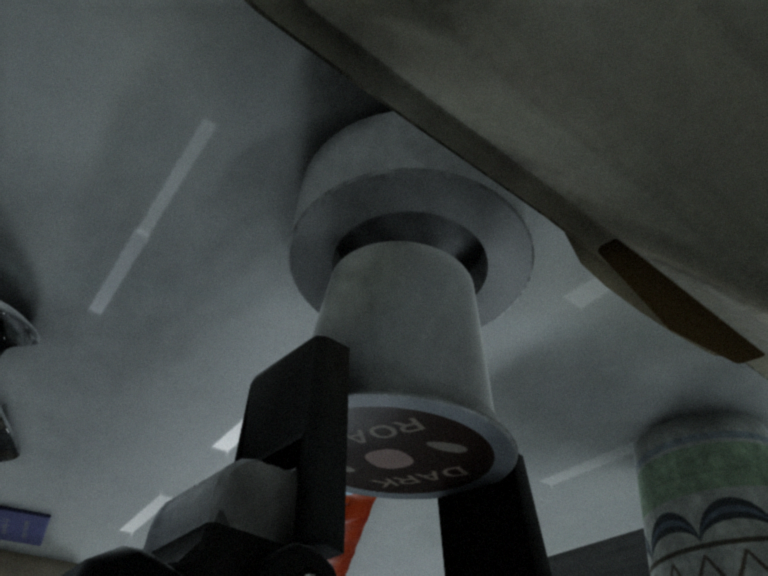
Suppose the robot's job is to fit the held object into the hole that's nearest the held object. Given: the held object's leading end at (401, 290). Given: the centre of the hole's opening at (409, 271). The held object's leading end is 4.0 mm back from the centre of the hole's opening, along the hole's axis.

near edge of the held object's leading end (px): (401, 239)
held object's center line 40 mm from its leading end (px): (391, 436)
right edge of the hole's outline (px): (487, 272)
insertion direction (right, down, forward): [0.04, -0.74, 0.67]
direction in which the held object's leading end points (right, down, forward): [0.07, -0.76, 0.64]
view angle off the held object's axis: 50°
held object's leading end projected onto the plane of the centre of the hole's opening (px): (401, 279)

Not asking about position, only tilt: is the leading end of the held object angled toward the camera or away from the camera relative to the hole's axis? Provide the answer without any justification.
toward

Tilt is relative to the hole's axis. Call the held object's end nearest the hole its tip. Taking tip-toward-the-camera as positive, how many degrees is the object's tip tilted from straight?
2 degrees

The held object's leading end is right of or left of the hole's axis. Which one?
left

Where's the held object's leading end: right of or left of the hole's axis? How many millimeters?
left, 2.0 mm

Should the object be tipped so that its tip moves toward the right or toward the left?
Its tip should move toward the left.

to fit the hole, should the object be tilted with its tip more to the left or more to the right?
left

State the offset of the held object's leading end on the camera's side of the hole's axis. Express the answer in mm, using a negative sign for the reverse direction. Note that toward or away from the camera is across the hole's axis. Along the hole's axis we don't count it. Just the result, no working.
-3.2
